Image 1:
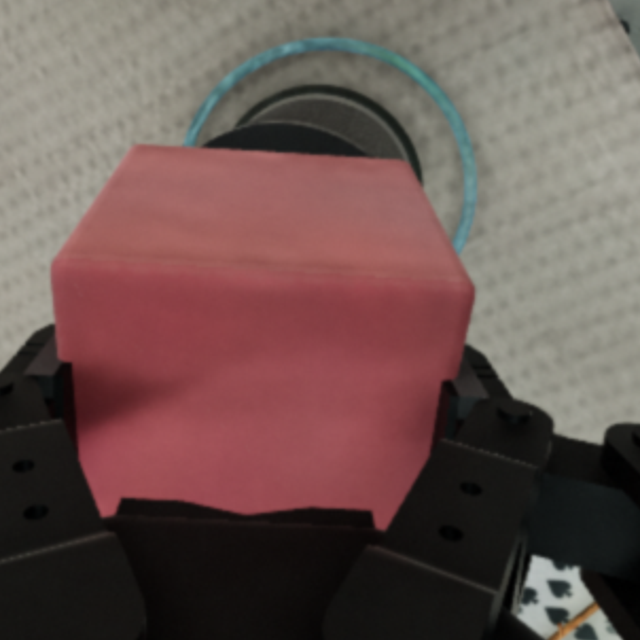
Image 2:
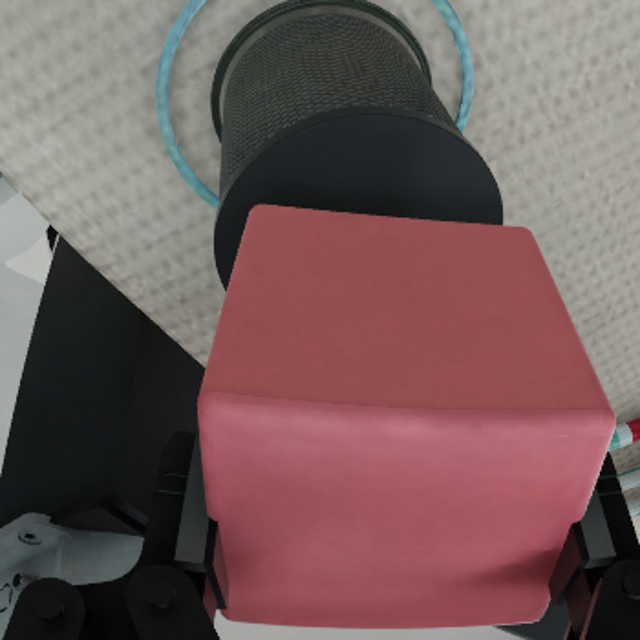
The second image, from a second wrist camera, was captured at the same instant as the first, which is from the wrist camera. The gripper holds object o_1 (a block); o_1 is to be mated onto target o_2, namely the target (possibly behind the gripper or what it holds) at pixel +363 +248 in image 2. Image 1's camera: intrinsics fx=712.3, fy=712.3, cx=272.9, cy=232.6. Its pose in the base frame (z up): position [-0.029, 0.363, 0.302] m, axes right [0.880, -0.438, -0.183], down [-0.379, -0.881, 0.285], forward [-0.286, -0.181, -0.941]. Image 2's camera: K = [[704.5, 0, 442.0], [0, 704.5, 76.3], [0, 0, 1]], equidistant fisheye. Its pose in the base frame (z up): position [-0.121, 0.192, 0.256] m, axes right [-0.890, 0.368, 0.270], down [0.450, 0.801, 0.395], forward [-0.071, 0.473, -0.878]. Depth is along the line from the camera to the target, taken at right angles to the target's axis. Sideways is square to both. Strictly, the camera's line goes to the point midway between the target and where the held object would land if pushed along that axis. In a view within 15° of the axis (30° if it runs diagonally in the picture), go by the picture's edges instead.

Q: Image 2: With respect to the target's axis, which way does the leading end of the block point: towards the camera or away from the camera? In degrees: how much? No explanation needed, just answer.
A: Away, 8°

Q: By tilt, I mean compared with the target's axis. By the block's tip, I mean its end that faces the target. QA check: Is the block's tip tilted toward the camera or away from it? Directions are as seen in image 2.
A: The tip is tilted 8° away from the camera.

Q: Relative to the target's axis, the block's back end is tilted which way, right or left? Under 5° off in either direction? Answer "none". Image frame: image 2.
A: Left

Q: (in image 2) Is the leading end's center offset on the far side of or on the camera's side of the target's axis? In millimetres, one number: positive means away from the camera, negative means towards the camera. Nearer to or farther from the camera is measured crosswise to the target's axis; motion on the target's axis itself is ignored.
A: 5.9

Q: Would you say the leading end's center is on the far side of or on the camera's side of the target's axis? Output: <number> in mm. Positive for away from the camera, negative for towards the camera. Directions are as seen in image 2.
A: 5.9
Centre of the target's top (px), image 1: (279, 260)
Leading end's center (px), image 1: (260, 274)
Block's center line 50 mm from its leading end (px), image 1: (252, 384)
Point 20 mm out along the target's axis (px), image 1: (267, 283)
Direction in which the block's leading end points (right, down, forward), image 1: [0.01, -0.39, 0.92]
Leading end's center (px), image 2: (384, 333)
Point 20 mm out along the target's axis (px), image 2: (377, 293)
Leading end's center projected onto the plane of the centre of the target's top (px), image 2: (363, 264)
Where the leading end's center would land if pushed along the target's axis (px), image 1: (279, 241)

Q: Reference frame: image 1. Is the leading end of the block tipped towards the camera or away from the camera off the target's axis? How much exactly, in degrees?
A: Towards, 1°

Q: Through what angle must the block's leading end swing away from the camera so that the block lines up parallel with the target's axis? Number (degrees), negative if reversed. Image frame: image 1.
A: 1
